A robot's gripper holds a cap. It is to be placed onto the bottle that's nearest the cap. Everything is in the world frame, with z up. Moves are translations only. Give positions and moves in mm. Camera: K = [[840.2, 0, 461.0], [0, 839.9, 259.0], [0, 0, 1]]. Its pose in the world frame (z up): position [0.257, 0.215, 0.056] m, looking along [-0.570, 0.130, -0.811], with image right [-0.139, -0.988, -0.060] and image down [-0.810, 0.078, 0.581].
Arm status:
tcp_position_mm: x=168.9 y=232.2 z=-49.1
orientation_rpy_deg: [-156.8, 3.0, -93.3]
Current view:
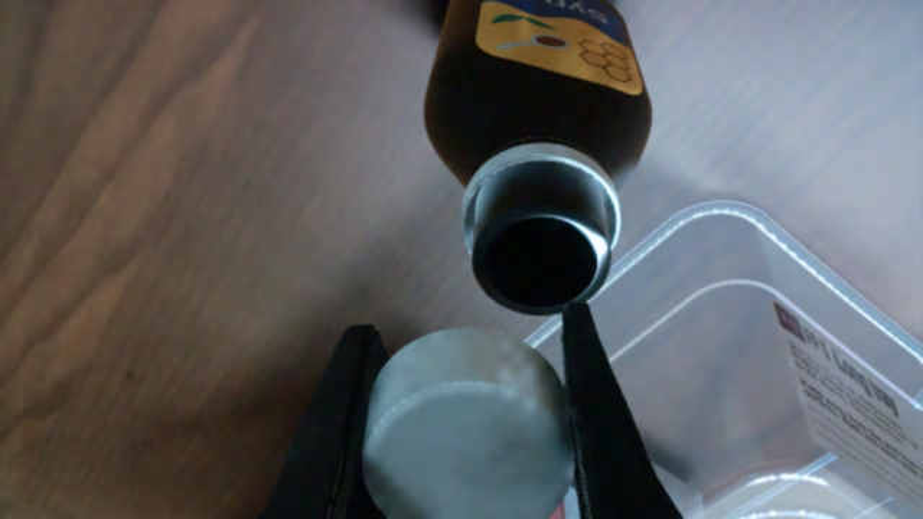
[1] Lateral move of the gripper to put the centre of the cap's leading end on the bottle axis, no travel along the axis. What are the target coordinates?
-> x=175.1 y=219.9 z=-49.1
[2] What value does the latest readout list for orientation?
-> [-156.8, 3.0, -93.3]
